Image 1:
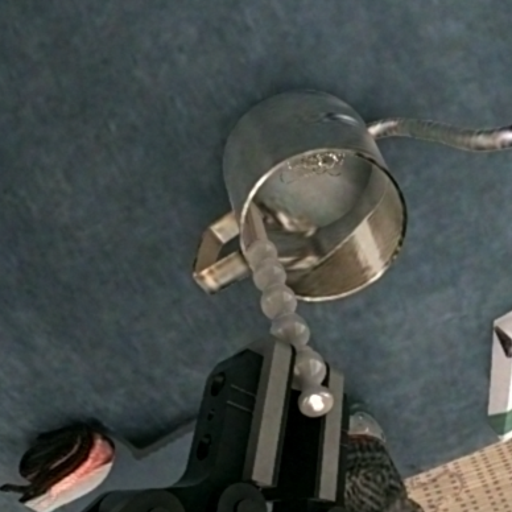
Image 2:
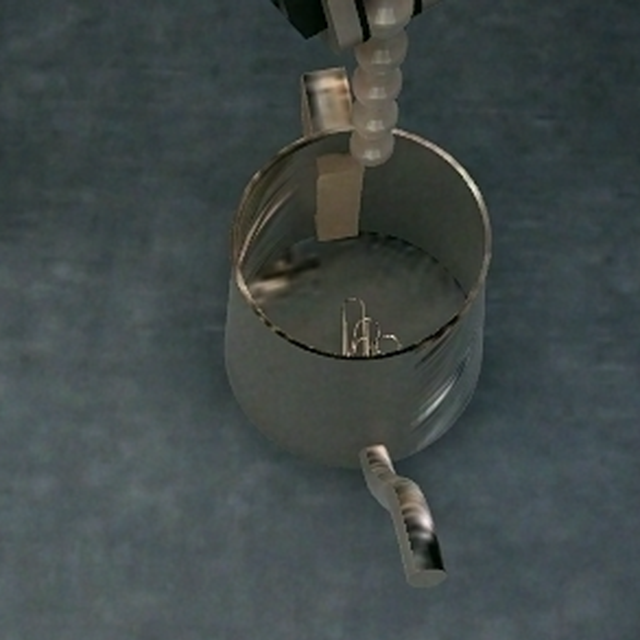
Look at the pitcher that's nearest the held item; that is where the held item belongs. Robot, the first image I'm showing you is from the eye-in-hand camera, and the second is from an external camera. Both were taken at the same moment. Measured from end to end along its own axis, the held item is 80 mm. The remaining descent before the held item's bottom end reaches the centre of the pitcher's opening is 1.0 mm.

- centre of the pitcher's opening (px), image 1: (325, 230)
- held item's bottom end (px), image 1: (261, 251)
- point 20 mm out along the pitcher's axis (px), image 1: (336, 257)
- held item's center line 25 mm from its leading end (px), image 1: (273, 286)
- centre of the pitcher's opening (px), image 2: (358, 239)
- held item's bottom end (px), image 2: (371, 147)
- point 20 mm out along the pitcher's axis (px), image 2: (361, 201)
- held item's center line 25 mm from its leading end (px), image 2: (375, 102)
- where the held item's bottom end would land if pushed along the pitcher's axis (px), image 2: (371, 149)
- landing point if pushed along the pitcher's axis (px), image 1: (261, 250)
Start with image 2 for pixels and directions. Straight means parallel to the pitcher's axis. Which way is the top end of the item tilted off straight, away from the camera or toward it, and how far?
Toward the camera, 6 degrees
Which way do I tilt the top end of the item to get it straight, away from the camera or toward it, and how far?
Away from the camera, 6 degrees
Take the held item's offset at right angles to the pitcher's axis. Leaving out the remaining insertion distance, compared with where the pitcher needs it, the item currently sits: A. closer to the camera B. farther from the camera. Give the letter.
B
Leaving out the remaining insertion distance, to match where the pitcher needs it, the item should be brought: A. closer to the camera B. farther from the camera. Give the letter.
A
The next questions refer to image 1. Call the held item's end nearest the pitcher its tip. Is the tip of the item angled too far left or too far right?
Too far left
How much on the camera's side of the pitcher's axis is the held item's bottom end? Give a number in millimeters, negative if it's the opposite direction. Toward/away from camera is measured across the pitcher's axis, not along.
-1.6
